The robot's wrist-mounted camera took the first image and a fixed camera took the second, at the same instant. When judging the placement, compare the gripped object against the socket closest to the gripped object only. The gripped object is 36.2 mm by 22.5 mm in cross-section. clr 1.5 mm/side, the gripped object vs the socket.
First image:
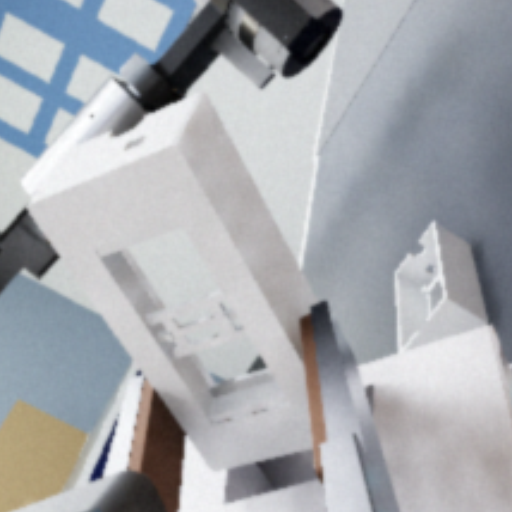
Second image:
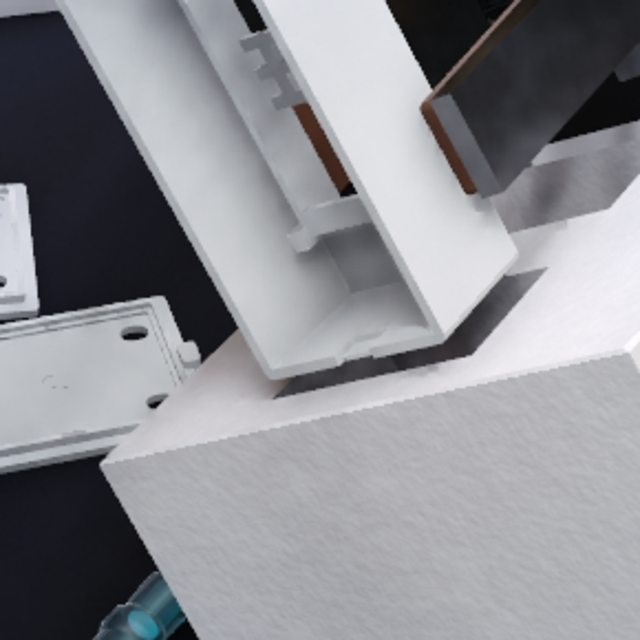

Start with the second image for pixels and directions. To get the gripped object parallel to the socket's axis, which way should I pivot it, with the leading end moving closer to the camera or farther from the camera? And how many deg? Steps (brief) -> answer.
If it were straight, the gripped object would be seen about 73° from end-on
It's seen about 74° from end-on
Its tail end leans 74 - 73 = 1° farther from the camera, so its leading end points closer to the camera
So: Farther, 1 degree
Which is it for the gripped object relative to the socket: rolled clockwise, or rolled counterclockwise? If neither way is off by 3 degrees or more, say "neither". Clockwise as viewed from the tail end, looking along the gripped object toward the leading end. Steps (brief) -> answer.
Across its leading end, its midline runs from (356, 362) to (439, 282)
Matched to the socket, that would run from (359, 361) to (437, 282)
So it's rolled about 2° clockwise
So: neither
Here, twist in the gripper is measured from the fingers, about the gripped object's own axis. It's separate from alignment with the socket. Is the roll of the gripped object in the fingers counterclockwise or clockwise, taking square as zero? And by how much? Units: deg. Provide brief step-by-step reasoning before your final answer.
Across its leading end, its midline runs from (356, 362) to (439, 282)
Square in the fingers, that would run from (366, 359) to (429, 284)
So it's rolled about 9° clockwise
So: Clockwise, 9 degrees
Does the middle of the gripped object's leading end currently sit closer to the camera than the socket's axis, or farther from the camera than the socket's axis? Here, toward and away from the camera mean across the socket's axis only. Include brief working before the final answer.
The second image: leading end at (398, 321), socket at (413, 332)
The first image: leading end at (283, 422), socket at (298, 443)
Let g be the gap along the axis, d the offset away from the second image's camera, and s the offset to the right in the second image
s ≈ -1.1 mm
In the second image it looks 2.4 mm out along the axis: 0.95 g + 0.3 d = 2.4
In the first image it looks 5.9 mm out along the axis: 0.78 g - 0.6 d - 0.19 s = 5.9
Solving: g = 3.9 mm, d = -4.4 mm
So: Closer
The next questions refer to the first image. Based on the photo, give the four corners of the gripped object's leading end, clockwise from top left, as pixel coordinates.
(224, 407), (355, 371), (352, 440), (209, 475)
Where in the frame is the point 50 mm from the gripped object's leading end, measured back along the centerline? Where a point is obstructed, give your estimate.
(182, 259)
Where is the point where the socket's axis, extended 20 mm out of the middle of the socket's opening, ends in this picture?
(259, 383)
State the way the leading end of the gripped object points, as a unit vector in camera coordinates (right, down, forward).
[0.44, 0.78, 0.45]
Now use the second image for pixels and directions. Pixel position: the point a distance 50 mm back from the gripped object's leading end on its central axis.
(234, 21)
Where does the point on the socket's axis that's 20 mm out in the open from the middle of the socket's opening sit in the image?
(350, 215)
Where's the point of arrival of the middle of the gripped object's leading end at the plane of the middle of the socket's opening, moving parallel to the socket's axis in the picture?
(410, 344)
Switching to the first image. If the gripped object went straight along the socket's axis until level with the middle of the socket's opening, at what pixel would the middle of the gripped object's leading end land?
(290, 433)
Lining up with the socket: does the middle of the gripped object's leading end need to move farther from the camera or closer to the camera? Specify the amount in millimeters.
Closer, 4.6 mm
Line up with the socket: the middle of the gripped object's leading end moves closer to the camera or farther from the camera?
Closer
